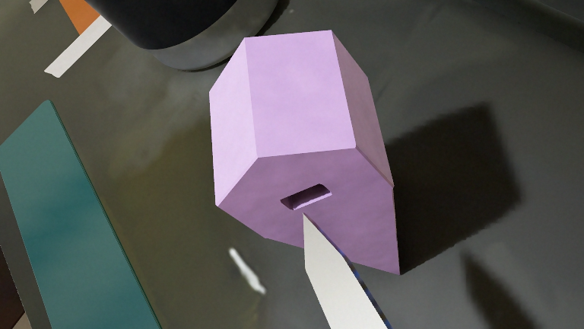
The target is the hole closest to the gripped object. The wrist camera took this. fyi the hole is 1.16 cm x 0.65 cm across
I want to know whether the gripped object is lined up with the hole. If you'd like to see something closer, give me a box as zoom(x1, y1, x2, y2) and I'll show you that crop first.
zoom(170, 119, 380, 329)
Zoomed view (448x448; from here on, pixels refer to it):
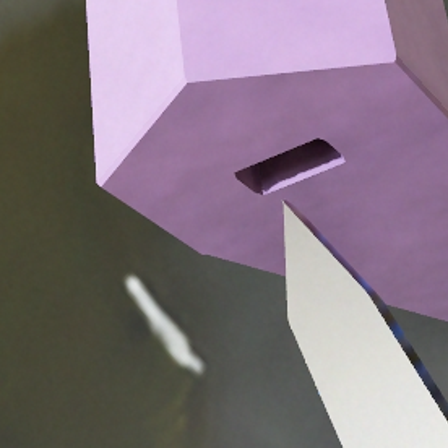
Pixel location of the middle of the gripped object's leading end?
(289, 202)
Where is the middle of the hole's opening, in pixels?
(289, 167)
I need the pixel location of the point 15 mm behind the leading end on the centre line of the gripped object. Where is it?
(336, 315)
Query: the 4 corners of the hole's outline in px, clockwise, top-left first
(230, 174), (321, 136), (348, 160), (259, 196)
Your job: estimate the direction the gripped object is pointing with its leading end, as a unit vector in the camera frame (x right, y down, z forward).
[-0.31, -0.71, 0.63]
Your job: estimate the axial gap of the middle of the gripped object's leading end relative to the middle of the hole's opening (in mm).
5.9
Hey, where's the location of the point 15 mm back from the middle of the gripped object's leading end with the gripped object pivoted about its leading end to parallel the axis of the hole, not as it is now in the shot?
(307, 329)
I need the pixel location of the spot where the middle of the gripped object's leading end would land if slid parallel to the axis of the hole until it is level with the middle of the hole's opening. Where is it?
(282, 157)
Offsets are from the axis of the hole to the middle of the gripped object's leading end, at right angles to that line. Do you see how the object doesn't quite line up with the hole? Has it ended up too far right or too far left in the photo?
It's ended up too far left.
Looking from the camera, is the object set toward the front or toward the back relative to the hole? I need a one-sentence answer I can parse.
It is set toward the front.
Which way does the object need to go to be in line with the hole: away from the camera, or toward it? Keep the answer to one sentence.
It needs to go away from the camera.
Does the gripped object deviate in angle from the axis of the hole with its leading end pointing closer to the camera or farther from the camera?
Farther
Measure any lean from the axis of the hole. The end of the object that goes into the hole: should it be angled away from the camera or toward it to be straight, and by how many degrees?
Toward the camera, 5°
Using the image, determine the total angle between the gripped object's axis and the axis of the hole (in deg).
13
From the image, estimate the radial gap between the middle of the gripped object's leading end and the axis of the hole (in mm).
2.5
